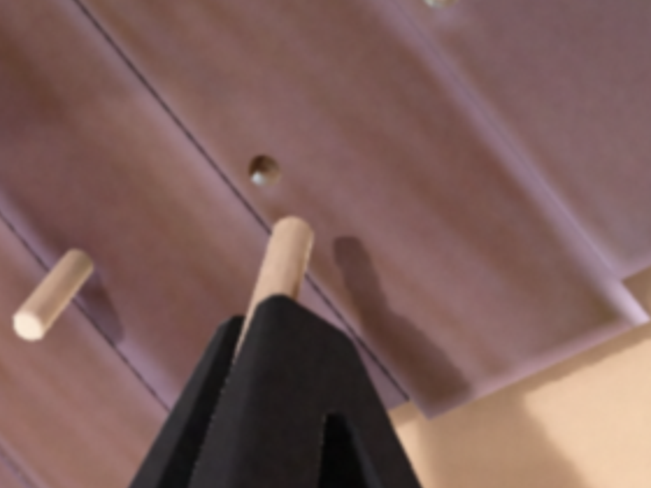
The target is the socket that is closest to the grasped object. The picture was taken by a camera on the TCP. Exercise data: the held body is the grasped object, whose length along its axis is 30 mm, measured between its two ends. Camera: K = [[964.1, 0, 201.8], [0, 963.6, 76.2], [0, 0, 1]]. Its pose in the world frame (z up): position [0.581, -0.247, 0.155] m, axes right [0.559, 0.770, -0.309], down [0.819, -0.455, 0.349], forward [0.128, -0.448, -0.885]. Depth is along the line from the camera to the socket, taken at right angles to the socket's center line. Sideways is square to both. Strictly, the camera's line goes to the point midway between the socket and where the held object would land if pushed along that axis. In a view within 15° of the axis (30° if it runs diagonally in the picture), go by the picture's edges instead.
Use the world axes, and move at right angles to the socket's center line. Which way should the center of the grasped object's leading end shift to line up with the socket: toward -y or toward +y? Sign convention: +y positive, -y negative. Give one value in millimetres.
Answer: -6.8

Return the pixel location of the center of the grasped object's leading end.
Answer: (294, 230)

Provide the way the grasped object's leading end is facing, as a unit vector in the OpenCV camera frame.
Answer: [0.25, -0.49, 0.83]

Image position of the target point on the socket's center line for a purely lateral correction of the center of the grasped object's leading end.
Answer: (236, 219)

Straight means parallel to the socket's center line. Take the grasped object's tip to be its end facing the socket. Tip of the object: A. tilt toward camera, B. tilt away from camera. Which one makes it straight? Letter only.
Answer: B

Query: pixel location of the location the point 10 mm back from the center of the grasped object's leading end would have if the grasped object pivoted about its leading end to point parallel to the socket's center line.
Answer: (277, 267)

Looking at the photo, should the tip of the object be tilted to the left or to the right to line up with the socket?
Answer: To the right.

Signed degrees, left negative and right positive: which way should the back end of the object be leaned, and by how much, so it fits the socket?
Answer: -6°

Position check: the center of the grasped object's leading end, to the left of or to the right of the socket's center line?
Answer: right

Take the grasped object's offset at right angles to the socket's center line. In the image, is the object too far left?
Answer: No

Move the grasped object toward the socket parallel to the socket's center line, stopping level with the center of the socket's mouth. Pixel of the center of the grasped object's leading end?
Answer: (317, 179)

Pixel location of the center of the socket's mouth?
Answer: (264, 171)

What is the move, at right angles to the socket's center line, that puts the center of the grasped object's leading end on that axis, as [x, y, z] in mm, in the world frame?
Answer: [-5.1, -6.8, 0.0]

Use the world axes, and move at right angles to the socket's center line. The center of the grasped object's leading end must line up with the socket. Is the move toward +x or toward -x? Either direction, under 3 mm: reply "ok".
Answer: -x

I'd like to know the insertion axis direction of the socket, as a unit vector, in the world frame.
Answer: [0.00, 0.00, -1.00]

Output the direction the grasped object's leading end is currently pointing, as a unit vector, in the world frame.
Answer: [-0.16, 0.04, -0.99]

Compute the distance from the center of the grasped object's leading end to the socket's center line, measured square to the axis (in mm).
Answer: 8.5
